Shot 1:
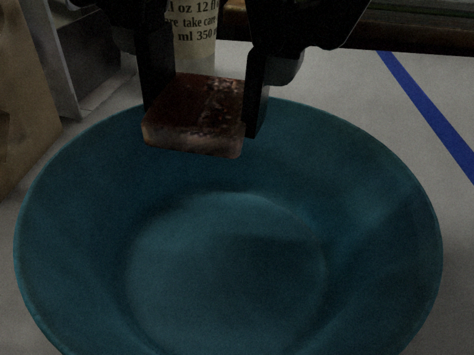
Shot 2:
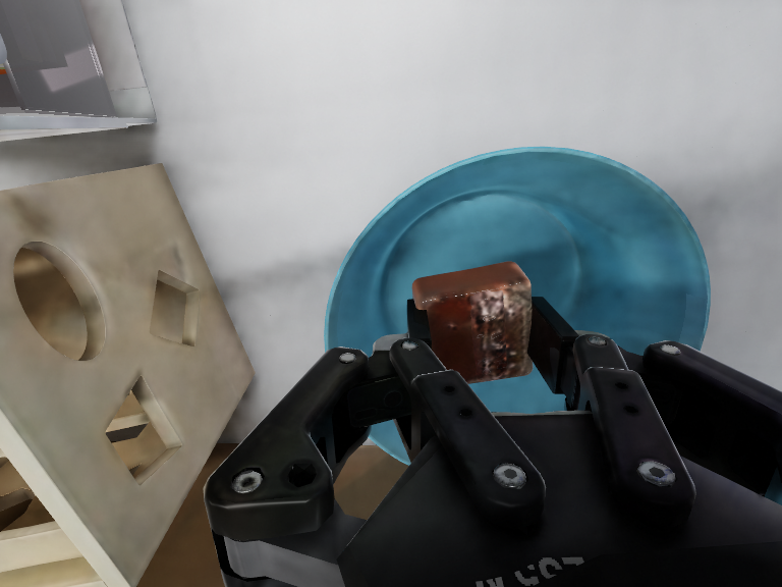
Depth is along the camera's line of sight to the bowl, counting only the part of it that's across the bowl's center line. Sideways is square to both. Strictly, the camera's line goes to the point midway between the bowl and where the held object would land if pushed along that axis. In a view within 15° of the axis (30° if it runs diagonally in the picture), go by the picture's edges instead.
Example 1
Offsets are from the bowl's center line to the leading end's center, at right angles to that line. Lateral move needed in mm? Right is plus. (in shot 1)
15.4 mm
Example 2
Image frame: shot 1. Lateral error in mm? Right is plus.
-15.4 mm
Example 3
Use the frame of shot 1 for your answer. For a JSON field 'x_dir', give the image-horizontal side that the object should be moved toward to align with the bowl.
right
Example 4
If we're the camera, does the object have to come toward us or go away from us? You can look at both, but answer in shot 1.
toward us
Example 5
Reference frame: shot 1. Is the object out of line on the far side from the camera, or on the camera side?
On the far side from the camera, 27.8 mm.
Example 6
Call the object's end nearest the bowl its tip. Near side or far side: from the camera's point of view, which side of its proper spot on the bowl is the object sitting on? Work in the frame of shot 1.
Far side
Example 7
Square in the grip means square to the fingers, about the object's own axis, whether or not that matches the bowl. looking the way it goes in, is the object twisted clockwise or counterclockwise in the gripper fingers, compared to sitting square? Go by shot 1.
counterclockwise
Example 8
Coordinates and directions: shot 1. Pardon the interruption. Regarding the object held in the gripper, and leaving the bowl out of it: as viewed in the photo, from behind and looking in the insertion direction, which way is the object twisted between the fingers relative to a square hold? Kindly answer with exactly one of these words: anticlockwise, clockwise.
anticlockwise
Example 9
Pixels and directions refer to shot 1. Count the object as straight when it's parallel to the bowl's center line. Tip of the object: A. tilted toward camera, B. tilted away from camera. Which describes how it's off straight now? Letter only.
B
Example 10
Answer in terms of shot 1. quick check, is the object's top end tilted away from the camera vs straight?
no
